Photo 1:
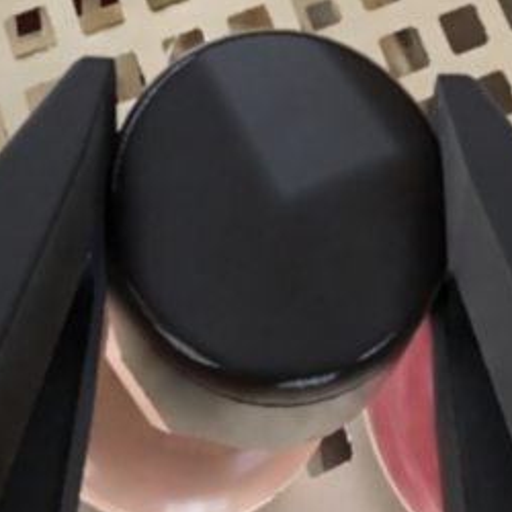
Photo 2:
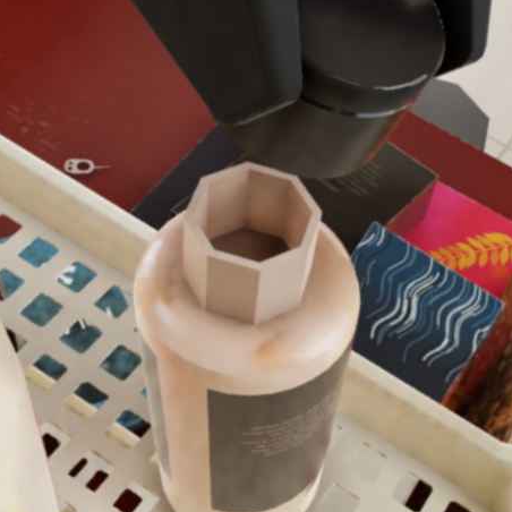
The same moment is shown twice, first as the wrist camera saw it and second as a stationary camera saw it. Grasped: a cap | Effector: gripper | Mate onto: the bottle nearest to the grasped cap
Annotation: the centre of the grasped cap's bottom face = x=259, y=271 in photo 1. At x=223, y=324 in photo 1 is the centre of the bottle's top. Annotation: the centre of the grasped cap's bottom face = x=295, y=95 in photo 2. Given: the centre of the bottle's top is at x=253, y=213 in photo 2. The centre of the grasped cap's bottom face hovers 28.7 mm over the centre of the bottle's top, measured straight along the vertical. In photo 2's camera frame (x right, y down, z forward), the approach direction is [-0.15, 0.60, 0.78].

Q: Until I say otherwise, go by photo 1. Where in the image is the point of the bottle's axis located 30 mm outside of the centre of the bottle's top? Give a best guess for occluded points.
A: x=285, y=323
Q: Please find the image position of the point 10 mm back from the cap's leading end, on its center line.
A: x=262, y=233
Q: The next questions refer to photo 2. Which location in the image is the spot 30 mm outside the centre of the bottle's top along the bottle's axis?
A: x=268, y=74
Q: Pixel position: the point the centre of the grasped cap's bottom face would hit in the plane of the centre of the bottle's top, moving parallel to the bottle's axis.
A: x=277, y=226
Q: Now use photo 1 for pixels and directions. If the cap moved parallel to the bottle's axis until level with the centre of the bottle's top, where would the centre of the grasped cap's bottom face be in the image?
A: x=205, y=282
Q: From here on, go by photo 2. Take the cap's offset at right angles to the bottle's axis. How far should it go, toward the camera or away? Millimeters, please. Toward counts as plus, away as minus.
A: -1.8 mm
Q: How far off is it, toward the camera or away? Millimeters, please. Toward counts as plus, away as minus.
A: +1.8 mm
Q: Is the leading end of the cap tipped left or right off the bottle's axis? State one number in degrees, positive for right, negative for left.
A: -16
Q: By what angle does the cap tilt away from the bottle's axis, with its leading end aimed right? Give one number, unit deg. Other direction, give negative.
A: -16
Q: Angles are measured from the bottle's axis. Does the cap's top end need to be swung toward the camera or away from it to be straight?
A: The top end needs to be swung away from the camera.
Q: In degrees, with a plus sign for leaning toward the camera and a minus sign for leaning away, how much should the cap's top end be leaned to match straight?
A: -4°
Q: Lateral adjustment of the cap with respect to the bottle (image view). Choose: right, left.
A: Left
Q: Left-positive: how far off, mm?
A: -4.0 mm
